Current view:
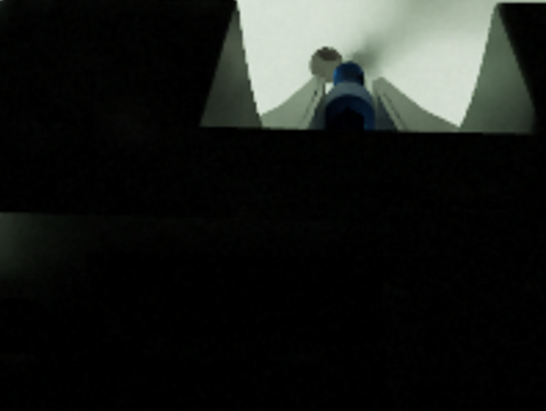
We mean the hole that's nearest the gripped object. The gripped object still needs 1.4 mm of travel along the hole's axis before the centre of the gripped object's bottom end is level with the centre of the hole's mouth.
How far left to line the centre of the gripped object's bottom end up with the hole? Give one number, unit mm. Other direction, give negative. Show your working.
Leading end at [348, 77], hole at [326, 65]
Gap along the axis ≈ 1.4 mm
Pushed straight in, it lands at [348, 75]
Its miss has a component of 23.0 px right
Scale that way ≈ 3.84 px/mm
Offset = 23.0 / 3.84 = 6.0 mm
=> 6.0
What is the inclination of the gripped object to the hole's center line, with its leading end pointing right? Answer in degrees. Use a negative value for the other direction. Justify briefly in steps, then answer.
Leading end at [348, 77]
20 mm back along its center line: [348, 109]
If it were straight, that would be at [345, 115]
The difference has a component of 1.6 px right
At about 4.42 px/mm, that's 1.6 / 4.42 = 0.4 mm
Its tail end leans asin(0.4 / 20) = 1° that way, so its leading end points left
=> -1
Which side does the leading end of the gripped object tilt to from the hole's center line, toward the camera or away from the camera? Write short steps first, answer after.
Leading end at [348, 77]
20 mm back along its center line: [348, 109]
If it were straight, that would be at [345, 115]
The difference has a component of 6.1 px toward the camera
At about 4.6 px/mm, that's 6.1 / 4.6 = 1.3 mm
Its tail end leans asin(1.3 / 20) = 4° that way, so its leading end points away from the camera
=> away
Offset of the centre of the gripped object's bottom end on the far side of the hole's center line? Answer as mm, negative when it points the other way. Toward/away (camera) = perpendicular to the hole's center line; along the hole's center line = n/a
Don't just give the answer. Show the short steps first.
Leading end at [348, 77], hole at [326, 65]
Gap along the axis ≈ 1.4 mm
Pushed straight in, it lands at [348, 75]
Its miss has a component of 6.2 px away from the camera
Scale that way ≈ 3.98 px/mm
Offset = 6.2 / 3.98 = 1.6 mm
=> 1.6
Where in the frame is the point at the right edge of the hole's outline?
[344, 68]
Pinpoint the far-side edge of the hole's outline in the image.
[324, 83]
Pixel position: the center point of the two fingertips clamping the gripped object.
[346, 93]
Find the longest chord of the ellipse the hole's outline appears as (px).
36
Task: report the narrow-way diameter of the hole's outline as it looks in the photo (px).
34
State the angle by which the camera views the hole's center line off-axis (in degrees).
22
